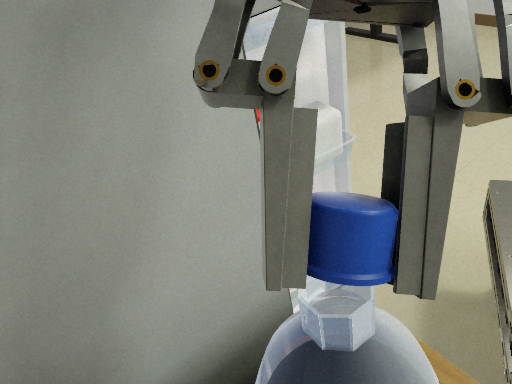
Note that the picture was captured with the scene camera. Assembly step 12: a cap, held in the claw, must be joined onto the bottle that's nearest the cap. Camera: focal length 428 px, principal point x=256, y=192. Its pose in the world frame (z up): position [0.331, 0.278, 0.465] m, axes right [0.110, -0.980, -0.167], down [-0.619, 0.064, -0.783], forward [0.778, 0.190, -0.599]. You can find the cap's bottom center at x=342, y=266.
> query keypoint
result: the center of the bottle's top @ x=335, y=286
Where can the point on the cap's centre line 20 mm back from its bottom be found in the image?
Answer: x=349, y=208
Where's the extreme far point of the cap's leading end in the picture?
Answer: x=336, y=250
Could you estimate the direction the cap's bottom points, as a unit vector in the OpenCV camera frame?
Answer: [-0.07, 0.98, 0.18]
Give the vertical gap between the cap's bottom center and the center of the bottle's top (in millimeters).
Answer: 9.1 mm
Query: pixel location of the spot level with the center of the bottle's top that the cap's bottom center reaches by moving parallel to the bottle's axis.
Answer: x=343, y=283
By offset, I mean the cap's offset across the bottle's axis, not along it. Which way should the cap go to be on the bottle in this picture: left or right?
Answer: left
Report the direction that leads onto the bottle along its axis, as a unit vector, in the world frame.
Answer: [0.00, 0.00, -1.00]
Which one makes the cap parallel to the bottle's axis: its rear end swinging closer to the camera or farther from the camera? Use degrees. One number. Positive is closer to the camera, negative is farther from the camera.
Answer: +29
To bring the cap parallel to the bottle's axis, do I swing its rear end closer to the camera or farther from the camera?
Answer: closer
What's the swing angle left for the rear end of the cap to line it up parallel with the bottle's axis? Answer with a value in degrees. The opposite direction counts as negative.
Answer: +10
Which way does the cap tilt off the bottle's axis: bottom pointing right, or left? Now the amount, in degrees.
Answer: left, 10 degrees
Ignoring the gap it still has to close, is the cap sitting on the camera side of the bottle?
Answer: No
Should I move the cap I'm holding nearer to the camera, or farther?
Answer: I should move it nearer.
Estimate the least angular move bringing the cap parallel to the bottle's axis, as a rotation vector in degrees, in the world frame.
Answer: [-10, -28, 0]
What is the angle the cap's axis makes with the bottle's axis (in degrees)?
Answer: 30 degrees
